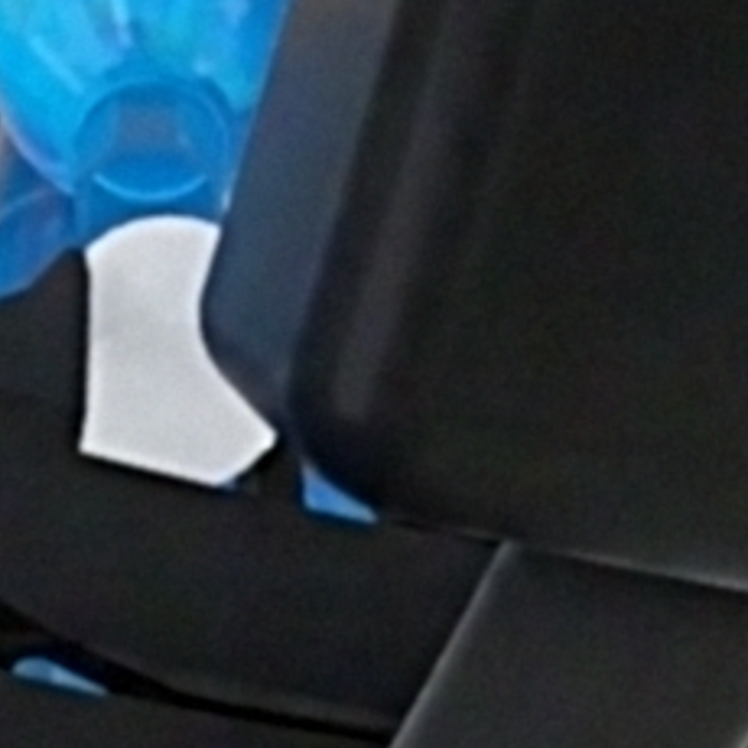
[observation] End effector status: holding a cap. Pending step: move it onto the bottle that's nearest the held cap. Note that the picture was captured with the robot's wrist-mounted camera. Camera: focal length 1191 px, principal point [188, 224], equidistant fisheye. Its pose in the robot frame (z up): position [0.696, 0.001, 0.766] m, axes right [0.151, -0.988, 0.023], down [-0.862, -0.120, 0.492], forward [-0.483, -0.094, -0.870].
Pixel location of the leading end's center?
[169, 308]

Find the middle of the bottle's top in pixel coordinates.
[149, 209]

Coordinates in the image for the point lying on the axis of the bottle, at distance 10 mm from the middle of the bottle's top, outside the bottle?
[149, 241]

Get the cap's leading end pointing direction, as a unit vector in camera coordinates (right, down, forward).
[-0.01, -0.50, 0.87]

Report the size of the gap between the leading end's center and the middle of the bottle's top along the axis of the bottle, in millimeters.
19

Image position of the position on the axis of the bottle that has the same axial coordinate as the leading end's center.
[149, 274]

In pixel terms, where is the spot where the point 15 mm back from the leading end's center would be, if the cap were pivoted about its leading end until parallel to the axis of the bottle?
[171, 369]

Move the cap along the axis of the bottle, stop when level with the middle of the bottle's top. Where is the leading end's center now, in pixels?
[168, 241]

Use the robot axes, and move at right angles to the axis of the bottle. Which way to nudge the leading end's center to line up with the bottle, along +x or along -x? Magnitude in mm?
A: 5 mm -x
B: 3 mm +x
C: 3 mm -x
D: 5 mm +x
D

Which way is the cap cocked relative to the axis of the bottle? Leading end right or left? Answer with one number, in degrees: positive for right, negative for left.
1

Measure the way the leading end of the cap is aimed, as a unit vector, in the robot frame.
[0.01, -0.02, -1.00]

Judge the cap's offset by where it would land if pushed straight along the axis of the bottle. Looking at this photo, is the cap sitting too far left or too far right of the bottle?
It's sitting too far right.

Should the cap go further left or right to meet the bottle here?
left

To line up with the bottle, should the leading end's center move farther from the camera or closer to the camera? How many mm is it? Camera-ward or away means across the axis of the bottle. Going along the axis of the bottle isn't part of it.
6 mm closer

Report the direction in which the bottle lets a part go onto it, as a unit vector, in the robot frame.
[0.00, 0.00, -1.00]

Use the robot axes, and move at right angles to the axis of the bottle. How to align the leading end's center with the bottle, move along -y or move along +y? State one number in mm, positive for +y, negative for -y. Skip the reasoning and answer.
4

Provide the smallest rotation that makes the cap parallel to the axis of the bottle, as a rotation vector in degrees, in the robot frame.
[1, 1, 0]

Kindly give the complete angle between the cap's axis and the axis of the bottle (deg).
1
